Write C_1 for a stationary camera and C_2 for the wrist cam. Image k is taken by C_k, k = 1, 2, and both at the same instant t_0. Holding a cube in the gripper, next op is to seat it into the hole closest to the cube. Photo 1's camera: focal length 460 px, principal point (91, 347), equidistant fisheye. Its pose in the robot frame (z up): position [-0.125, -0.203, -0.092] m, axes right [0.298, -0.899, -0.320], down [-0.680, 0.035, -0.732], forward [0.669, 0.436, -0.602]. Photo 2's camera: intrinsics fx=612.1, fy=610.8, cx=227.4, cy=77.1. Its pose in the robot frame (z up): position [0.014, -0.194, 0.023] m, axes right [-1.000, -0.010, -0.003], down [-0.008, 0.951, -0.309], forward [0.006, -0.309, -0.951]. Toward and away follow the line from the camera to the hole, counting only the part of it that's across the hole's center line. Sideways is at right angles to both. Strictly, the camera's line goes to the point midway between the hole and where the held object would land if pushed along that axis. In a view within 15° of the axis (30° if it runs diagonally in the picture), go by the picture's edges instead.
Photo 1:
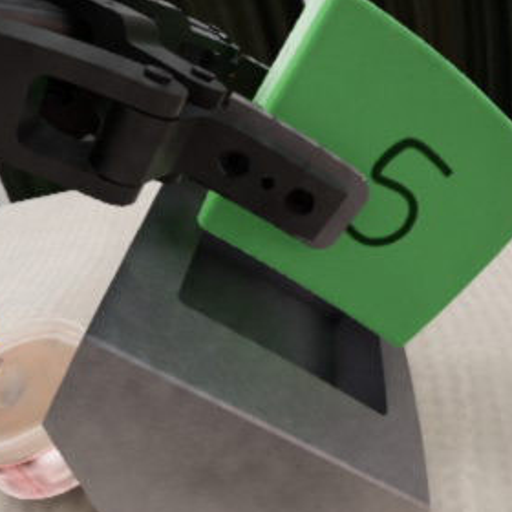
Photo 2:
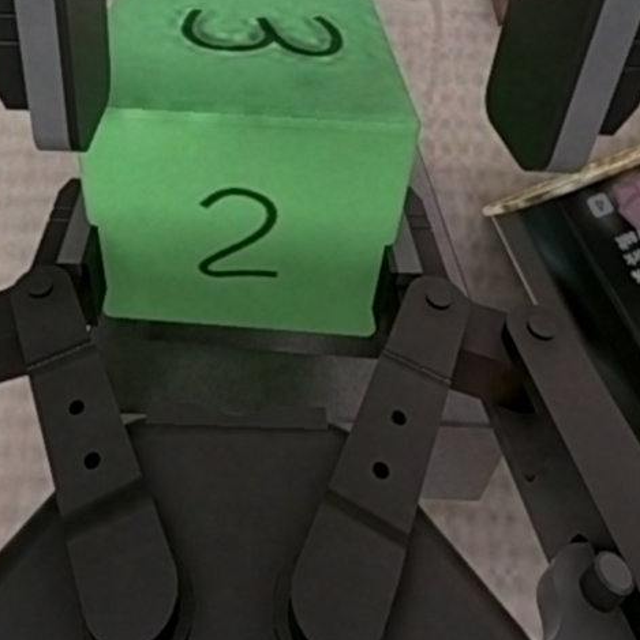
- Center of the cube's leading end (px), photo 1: (308, 233)
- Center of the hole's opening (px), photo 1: (299, 289)
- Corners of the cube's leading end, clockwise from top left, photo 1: (218, 142), (373, 238), (407, 358), (195, 228)
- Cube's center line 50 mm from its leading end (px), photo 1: (396, 111)
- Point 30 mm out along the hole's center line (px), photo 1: (352, 223)
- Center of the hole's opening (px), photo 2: (263, 244)
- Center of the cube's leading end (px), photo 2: (238, 225)
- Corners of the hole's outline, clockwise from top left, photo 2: (165, 161), (360, 167), (400, 359), (130, 349)
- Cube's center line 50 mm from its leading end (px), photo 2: (241, 90)
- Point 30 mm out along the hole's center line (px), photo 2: (266, 176)
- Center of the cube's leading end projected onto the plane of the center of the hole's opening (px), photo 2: (237, 259)
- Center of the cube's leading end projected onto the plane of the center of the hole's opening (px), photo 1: (282, 266)
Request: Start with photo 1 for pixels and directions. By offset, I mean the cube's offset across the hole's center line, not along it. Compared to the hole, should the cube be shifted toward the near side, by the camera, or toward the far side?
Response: Toward the near side, 5.3 mm.
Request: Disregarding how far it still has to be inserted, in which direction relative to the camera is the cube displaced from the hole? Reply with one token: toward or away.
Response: away
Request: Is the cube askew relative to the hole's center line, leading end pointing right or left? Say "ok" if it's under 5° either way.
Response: ok
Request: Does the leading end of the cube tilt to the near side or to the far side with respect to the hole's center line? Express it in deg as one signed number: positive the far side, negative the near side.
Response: 0
